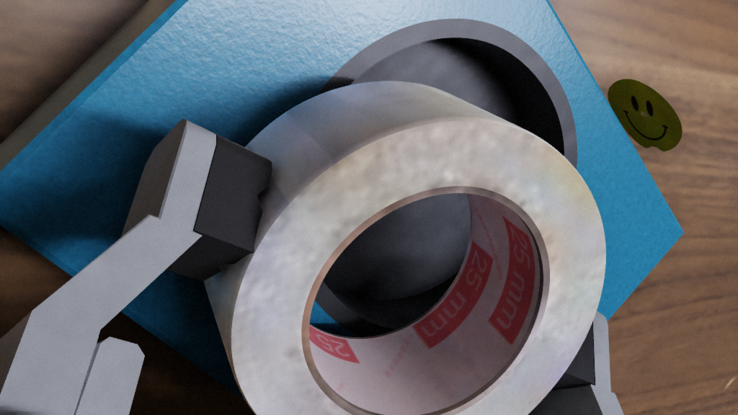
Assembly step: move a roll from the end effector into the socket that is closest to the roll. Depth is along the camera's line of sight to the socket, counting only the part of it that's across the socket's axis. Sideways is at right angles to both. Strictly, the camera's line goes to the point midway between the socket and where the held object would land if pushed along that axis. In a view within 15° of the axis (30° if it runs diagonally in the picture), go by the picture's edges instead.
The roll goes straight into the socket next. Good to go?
Not yet. Swing the roll's tail end 7 degrees up in the image and 2 degrees away from the camera, pivoting on its leading end. Move the roll 17.0 mm up in the image and 16.4 mm away from the camera. Then push it straight in.
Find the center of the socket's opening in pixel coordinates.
(443, 189)
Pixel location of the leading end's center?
(372, 241)
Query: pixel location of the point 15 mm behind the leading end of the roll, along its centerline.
(401, 274)
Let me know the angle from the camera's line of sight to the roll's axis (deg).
32
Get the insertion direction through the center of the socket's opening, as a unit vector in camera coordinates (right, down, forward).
[-0.44, -0.28, 0.85]
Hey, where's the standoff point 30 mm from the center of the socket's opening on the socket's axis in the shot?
(527, 231)
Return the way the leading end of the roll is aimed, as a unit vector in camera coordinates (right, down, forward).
[-0.34, -0.36, 0.87]
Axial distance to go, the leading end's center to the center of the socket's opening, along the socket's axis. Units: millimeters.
11.2 mm
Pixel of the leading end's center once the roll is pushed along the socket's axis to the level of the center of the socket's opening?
(349, 224)
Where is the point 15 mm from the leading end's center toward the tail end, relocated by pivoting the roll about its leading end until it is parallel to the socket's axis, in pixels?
(409, 268)
